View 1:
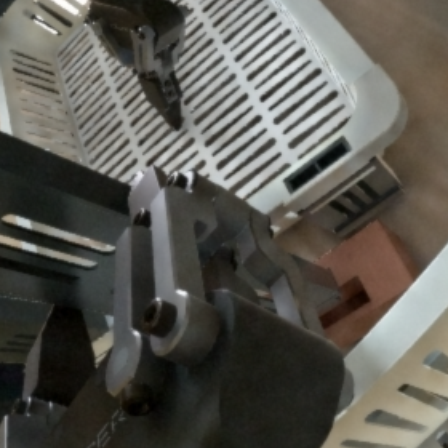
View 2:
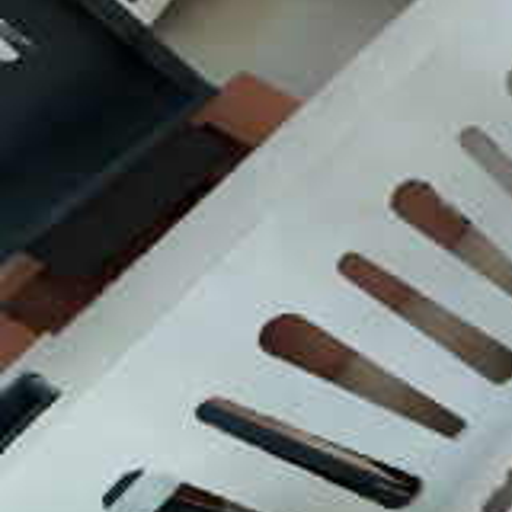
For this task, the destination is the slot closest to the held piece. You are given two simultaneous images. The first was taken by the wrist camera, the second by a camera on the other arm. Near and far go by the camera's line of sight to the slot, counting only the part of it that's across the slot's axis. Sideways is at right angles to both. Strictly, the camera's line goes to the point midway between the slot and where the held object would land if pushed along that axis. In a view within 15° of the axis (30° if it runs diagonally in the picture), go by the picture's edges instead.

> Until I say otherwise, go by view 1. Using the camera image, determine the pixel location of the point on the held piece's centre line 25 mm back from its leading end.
[287, 304]
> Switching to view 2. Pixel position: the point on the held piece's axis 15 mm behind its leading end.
[93, 172]
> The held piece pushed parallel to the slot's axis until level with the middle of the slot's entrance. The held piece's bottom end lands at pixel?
[159, 216]
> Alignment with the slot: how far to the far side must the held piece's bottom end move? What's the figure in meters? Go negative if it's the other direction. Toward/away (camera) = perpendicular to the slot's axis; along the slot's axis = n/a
0.0041
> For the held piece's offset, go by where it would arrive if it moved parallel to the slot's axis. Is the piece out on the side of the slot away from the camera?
No
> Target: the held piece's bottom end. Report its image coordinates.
[144, 207]
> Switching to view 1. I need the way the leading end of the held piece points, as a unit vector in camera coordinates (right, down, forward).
[0.63, 0.25, 0.73]
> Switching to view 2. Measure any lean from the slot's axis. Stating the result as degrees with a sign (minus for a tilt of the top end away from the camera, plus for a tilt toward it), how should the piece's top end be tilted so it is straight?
-4.5°
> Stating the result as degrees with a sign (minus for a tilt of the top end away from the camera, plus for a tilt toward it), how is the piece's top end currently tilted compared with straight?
+4.5°
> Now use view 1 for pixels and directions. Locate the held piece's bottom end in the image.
[310, 310]
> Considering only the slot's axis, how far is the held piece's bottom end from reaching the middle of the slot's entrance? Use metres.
0.0041 m
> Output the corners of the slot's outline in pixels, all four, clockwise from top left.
[278, 325], [357, 274], [371, 300], [290, 350]
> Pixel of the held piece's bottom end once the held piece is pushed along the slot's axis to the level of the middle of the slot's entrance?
[313, 311]
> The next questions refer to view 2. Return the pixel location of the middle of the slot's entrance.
[130, 224]
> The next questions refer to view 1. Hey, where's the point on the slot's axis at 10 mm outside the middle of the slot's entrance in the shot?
[316, 312]
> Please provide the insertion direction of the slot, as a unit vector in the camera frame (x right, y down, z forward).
[0.57, 0.22, 0.79]
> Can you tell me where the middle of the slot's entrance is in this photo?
[323, 313]
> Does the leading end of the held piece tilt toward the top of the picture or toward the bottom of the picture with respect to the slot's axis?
down
